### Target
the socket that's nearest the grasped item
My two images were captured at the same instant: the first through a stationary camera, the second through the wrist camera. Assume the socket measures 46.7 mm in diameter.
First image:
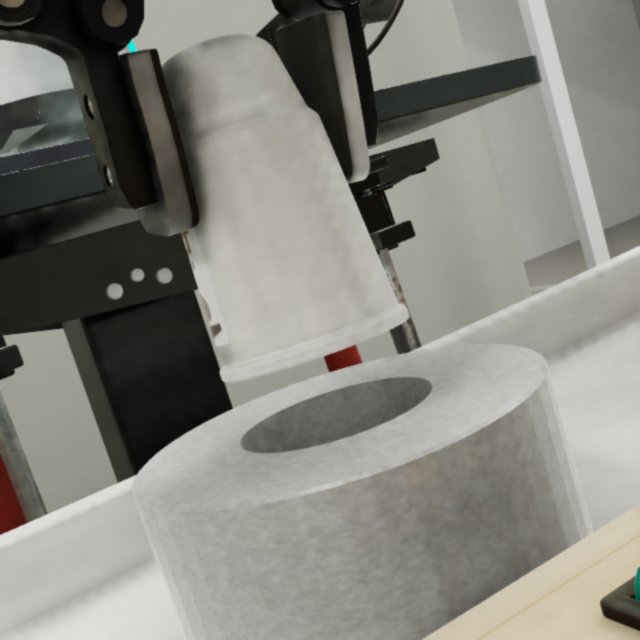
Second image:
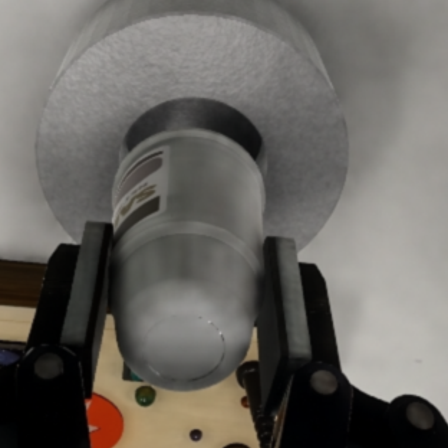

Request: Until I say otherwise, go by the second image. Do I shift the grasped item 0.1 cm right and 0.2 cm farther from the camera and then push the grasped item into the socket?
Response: Not yet. That move goes the wrong way. Tilt the grasped item's back end 5° farther from the camera, pivoting on its leading end. Shift the grasped item 0.1 cm right and 0.2 cm closer to the camera. Then push it straight in.
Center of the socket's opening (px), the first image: (335, 412)
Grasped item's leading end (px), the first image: (316, 349)
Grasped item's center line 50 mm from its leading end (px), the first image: (243, 140)
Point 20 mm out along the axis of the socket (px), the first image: (310, 331)
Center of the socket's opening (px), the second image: (193, 165)
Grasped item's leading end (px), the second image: (189, 197)
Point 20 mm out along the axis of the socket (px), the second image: (192, 199)
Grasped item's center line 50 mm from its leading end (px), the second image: (188, 293)
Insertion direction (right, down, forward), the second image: [-0.03, -0.50, 0.87]
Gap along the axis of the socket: 1.6 cm
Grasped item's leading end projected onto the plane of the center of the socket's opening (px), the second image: (189, 171)
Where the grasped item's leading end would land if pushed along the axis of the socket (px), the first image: (336, 414)
